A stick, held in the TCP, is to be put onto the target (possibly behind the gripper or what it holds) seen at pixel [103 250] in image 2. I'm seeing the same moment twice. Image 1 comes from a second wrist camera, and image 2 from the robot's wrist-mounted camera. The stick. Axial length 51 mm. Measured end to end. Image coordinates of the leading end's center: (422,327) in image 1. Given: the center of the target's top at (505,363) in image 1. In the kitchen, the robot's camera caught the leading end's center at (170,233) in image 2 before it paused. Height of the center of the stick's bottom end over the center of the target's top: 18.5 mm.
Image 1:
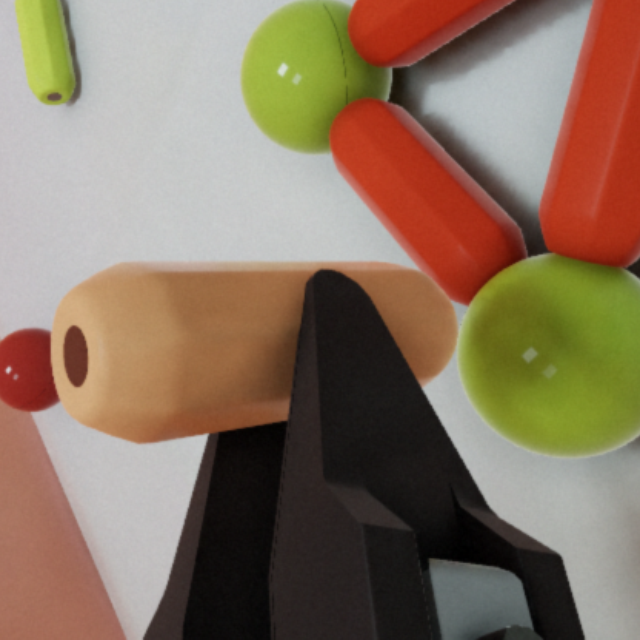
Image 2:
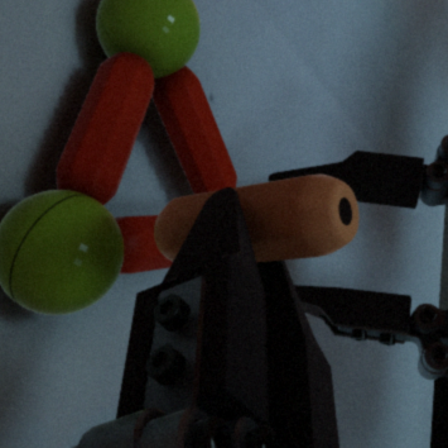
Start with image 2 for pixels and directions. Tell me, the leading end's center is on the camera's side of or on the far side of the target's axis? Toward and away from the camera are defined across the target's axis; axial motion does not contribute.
far side
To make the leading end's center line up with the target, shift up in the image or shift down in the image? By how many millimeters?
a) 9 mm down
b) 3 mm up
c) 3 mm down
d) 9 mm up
c
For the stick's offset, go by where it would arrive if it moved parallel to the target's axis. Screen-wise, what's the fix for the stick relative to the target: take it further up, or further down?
Take it further down on the screen.
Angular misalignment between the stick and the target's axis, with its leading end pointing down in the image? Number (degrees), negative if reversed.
+3
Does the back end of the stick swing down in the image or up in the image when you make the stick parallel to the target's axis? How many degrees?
down, 3°
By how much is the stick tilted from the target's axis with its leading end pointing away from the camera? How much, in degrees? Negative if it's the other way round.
+1
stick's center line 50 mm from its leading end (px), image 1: (80,356)
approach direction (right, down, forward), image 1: [0.76, -0.03, 0.65]
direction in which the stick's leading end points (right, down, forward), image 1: [0.79, -0.04, 0.61]
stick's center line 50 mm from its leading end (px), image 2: (343,211)
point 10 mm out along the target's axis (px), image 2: (130,248)
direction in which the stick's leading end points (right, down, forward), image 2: [-0.84, 0.13, 0.54]
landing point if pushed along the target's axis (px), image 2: (118,236)
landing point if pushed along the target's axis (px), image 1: (497,321)
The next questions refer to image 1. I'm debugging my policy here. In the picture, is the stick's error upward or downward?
Upward
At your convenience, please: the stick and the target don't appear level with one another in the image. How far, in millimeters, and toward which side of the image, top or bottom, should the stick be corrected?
Toward the bottom, 7 mm
